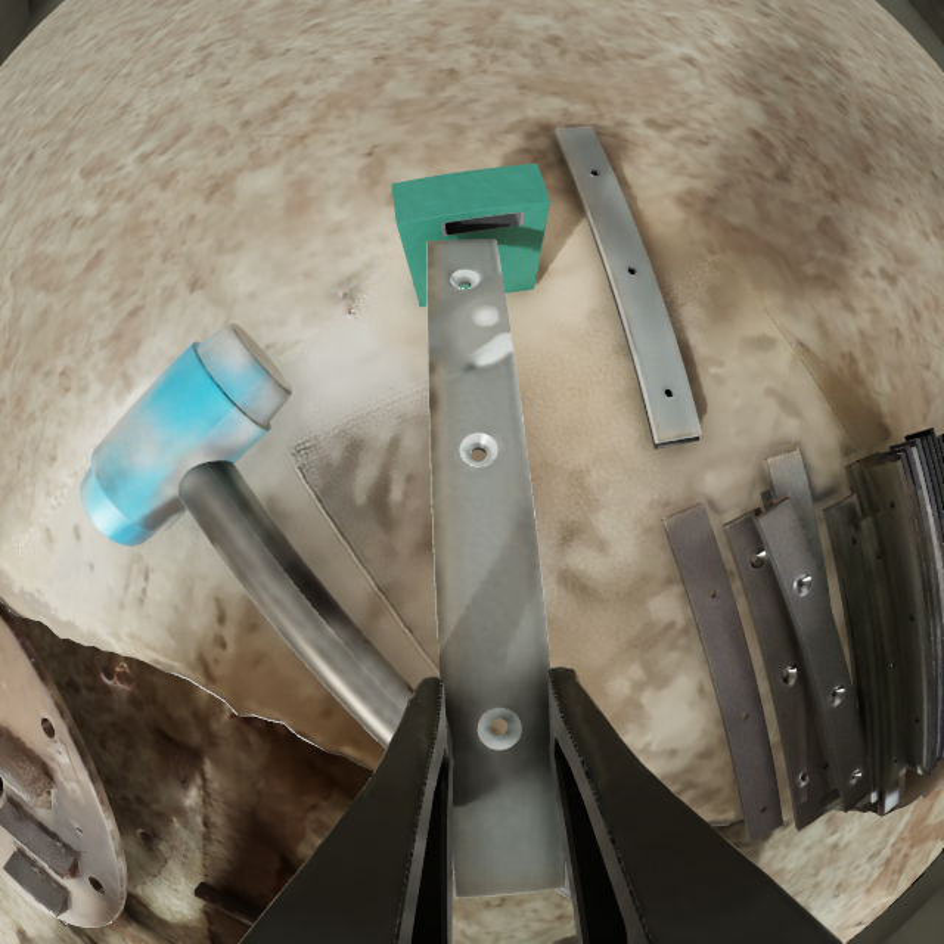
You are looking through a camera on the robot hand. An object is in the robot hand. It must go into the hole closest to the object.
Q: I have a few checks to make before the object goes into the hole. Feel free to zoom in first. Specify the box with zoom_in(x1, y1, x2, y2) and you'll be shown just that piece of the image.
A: zoom_in(280, 80, 670, 470)
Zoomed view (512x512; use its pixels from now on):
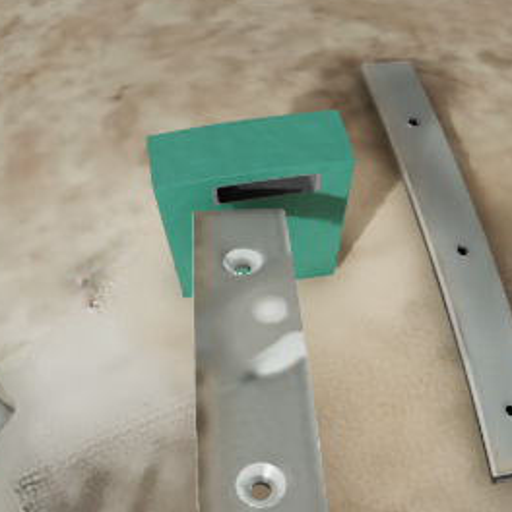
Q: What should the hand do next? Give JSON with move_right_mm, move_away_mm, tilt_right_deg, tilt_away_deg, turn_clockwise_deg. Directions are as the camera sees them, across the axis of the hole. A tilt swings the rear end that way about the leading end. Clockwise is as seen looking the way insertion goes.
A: {"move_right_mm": 8.9, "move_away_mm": 3.8, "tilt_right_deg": 4, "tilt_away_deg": 17, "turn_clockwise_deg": -4}
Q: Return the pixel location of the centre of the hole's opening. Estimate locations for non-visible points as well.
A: x=266, y=188
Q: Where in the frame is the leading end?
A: x=238, y=214
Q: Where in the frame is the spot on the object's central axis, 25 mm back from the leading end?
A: x=243, y=279
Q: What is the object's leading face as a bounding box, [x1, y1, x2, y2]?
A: [192, 207, 284, 222]
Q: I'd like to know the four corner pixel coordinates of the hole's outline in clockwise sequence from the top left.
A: x=216, y=187, x=316, y=174, x=314, y=190, x=218, y=204
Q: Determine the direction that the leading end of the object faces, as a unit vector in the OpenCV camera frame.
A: [-0.06, -0.91, 0.41]
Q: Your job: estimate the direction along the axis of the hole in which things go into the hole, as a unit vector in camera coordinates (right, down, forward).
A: [-0.17, -0.98, 0.14]
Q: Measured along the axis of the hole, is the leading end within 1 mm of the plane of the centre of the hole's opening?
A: no
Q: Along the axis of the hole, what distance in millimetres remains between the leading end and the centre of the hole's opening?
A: 10 mm
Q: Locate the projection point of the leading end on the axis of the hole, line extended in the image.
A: x=273, y=215
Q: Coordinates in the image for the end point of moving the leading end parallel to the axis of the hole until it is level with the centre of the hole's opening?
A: x=232, y=187
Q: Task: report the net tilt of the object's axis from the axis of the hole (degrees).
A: 17.3
